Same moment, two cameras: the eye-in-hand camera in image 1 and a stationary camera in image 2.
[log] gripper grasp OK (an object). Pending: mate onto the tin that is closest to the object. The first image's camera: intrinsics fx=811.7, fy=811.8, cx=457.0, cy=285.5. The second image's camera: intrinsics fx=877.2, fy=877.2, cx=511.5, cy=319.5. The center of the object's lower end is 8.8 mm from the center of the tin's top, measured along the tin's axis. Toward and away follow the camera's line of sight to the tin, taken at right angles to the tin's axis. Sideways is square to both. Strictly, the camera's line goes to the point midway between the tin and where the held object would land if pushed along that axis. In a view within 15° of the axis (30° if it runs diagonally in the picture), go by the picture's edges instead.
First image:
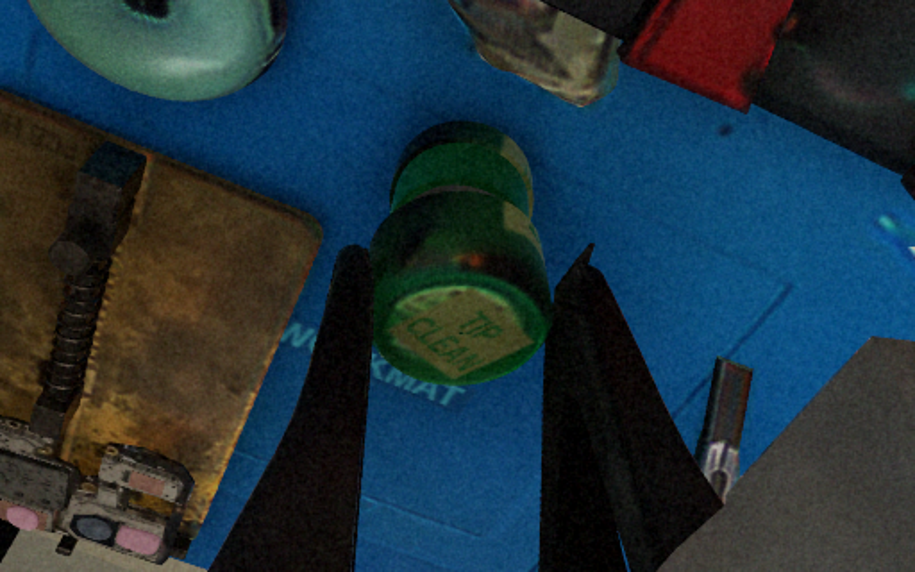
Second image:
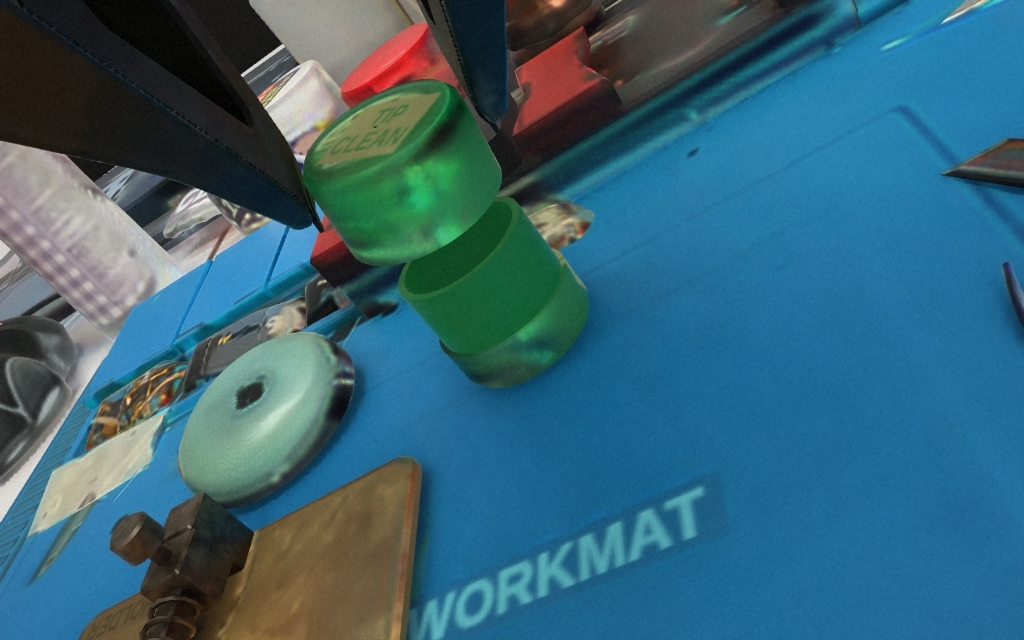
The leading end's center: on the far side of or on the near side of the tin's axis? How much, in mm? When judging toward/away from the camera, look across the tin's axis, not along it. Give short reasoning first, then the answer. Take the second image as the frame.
The second image: leading end at (424, 206), tin at (457, 246)
The first image: leading end at (455, 259), tin at (457, 241)
Let g be the gap along the axis, d the offset away from the second image's camera, and s the offset to the right in the second image
s ≈ -0.1 mm
In the second image it looks 9.0 mm out along the axis: 0.92 g + 0.39 d = 9.0
In the first image it looks 3.0 mm out along the axis: 0.54 g - 0.84 d - 0.01 s = 3.0
Solving: g = 8.9 mm, d = 2.1 mm
Final answer: far side, 2.1 mm
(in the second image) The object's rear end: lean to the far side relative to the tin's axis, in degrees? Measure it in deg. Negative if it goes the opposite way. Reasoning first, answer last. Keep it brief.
Leading end at (424, 206)
10 mm back along its center line: (396, 161)
If it were straight, that would be at (388, 162)
The difference has a component of 2.5 px to the near side
At about 1.69 px/mm, that's 2.5 / 1.69 = 1.5 mm
Its rear end leans asin(1.5 / 10) = 9° that way, so its leading end points to the far side
Final answer: -9
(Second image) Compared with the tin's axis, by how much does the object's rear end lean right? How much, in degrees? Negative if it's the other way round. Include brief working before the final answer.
Leading end at (424, 206)
10 mm back along its center line: (396, 161)
If it were straight, that would be at (388, 162)
The difference has a component of 7.0 px right
At about 5.95 px/mm, that's 7.0 / 5.95 = 1.2 mm
Its rear end leans asin(1.2 / 10) = 7° that way, so its leading end points left
Final answer: 7
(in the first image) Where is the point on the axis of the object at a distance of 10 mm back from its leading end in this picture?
(458, 301)
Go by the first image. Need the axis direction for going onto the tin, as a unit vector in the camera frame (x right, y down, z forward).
[0.05, -0.59, 0.81]
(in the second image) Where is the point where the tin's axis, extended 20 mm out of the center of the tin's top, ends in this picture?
(386, 159)
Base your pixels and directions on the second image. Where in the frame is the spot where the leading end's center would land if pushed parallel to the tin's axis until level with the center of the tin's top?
(453, 243)
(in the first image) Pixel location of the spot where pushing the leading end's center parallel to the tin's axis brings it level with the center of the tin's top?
(457, 231)
